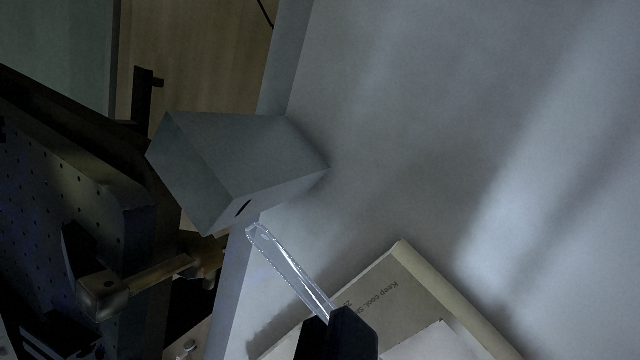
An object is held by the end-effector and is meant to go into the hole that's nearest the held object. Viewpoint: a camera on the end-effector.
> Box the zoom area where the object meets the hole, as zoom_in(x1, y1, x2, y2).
zoom_in(170, 170, 320, 320)
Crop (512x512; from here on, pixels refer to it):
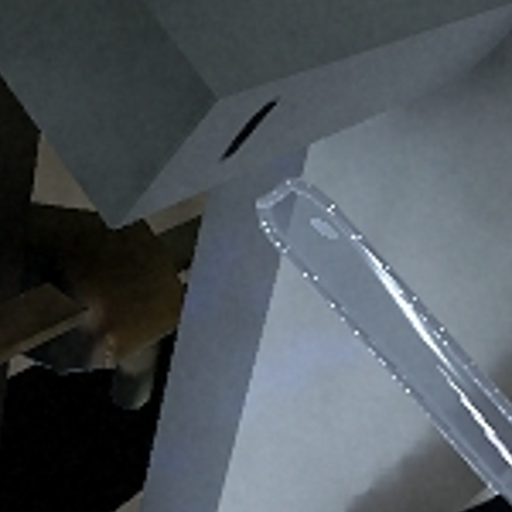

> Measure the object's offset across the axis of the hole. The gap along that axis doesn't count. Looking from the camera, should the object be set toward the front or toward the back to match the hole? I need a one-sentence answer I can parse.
It should be set toward the back.

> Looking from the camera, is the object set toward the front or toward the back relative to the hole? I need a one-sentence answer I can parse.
It is set toward the front.

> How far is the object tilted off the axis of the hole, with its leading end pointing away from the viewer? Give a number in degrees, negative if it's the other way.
-19

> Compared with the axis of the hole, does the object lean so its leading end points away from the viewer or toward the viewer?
toward
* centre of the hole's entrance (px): (247, 130)
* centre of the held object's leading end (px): (270, 190)
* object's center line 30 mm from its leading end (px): (442, 382)
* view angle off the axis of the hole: 74°
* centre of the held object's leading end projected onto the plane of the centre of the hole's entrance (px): (224, 129)
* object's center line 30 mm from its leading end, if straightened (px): (439, 414)
